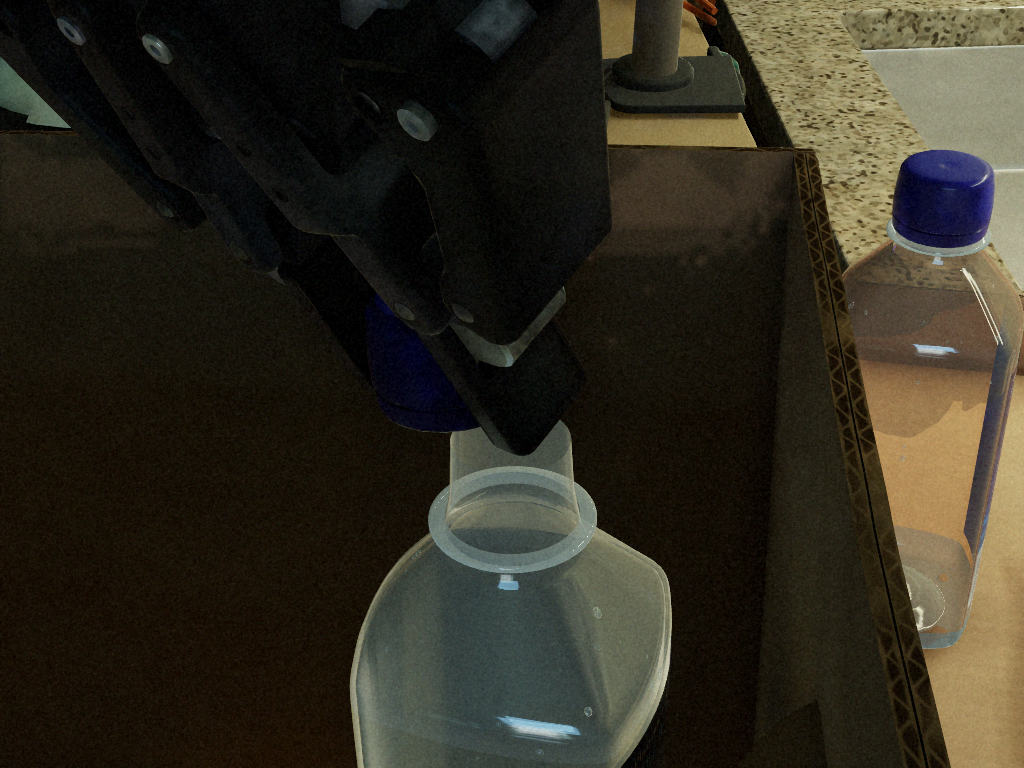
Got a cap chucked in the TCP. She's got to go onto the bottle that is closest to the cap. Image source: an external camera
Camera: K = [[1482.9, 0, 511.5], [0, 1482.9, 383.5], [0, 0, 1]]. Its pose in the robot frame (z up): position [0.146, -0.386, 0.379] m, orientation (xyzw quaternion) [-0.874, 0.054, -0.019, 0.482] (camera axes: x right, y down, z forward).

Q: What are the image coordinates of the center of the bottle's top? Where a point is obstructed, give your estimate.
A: [510, 439]
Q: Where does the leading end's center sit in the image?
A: [456, 394]
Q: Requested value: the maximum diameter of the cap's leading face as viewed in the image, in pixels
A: 157
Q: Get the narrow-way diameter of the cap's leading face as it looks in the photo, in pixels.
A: 74
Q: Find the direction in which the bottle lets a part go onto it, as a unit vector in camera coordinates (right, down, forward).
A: [0.02, 0.85, 0.53]
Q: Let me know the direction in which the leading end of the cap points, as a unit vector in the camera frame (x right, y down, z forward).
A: [0.10, 0.88, 0.47]
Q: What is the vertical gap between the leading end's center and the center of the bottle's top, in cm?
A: 0.59
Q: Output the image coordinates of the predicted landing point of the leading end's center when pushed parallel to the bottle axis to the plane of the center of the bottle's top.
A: [457, 420]
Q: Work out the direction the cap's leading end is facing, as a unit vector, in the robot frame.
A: [0.08, -0.08, -0.99]
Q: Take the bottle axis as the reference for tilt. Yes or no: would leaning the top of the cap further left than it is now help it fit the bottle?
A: no
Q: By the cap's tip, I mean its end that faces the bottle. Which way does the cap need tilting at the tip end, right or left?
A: Left
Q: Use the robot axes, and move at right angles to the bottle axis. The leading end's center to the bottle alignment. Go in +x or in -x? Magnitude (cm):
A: 0.95 cm +x
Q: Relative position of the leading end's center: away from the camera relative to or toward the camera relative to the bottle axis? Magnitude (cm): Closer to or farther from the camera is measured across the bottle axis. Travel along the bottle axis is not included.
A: 0.71 cm away
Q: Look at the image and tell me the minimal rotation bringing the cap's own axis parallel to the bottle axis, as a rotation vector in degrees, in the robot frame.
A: [5, 4, 0]
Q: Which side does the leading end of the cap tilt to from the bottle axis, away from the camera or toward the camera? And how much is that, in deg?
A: 4° toward
